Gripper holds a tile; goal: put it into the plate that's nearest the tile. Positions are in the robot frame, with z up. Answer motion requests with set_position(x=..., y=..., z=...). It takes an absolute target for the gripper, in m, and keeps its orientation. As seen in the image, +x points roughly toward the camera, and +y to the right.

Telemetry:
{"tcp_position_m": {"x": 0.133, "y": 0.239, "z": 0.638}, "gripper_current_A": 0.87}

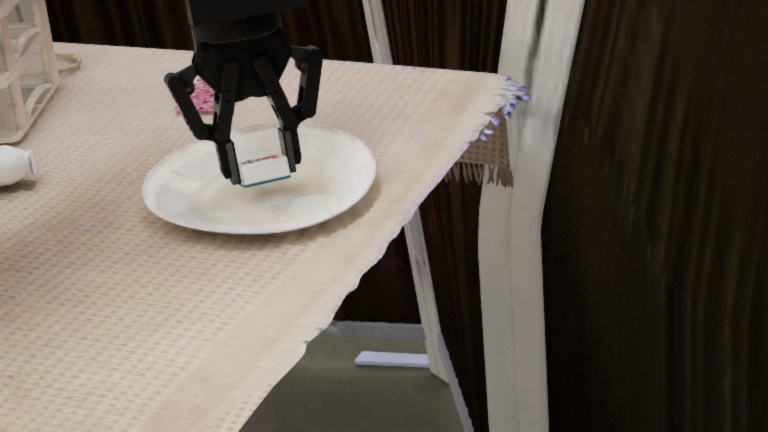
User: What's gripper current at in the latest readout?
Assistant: 0.87 A
